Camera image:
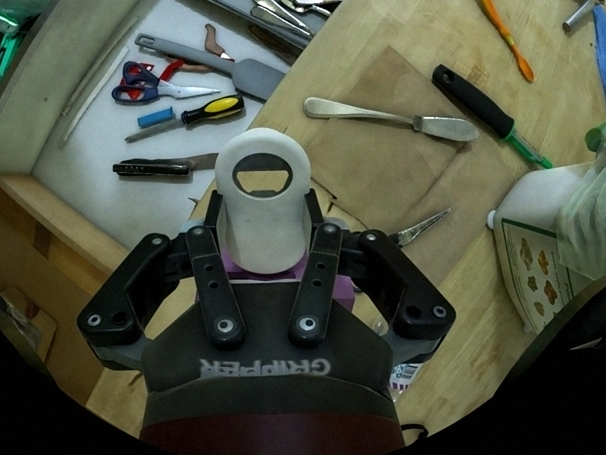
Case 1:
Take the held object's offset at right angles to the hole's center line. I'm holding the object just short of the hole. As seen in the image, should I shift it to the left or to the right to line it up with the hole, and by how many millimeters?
To the left, 7.2 mm
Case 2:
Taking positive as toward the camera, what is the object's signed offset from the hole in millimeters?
-4.8 mm
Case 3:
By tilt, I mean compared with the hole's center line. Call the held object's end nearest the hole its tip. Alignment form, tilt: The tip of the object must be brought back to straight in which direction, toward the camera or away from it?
The tip must be brought back 3° toward the camera.
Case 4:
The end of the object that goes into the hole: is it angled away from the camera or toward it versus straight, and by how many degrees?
Away from the camera, 3°
